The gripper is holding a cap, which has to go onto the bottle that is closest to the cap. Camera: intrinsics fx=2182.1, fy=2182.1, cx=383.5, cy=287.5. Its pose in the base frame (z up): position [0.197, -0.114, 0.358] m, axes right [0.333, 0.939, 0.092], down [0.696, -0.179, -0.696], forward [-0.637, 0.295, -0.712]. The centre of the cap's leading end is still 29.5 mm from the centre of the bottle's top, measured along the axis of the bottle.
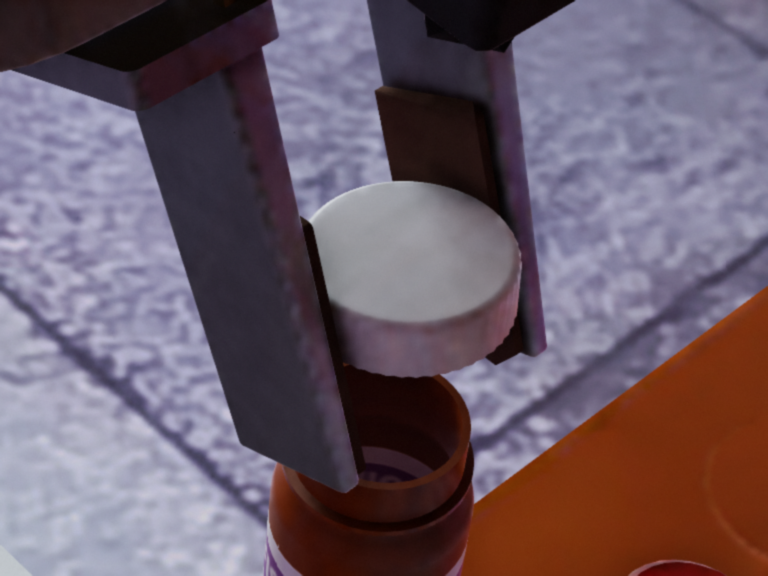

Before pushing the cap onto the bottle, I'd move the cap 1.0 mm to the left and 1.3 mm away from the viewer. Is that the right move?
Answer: No. That move goes the wrong way. Swing the cap's rear end 4° to the right and 3° toward the viewer, pivoting on its leading end. Move the cap 1.0 mm to the left and 1.3 mm toward the viewer. Then push it straight on.
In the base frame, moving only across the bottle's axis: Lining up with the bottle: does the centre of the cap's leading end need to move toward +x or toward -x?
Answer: +x
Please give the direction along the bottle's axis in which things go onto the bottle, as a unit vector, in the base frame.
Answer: [0.00, 0.00, -1.00]
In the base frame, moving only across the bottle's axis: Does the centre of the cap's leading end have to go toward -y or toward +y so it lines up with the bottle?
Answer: -y
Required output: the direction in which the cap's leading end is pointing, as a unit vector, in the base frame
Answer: [0.07, 0.04, -1.00]
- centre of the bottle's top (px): (382,420)
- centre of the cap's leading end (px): (406,299)
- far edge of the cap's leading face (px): (416,226)
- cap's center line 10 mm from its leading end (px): (408,253)
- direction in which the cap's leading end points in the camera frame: [-0.03, 0.74, 0.68]
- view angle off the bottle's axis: 41°
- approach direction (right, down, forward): [-0.09, 0.70, 0.71]
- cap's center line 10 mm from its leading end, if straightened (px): (412,256)
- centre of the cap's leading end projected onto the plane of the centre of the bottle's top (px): (389,415)
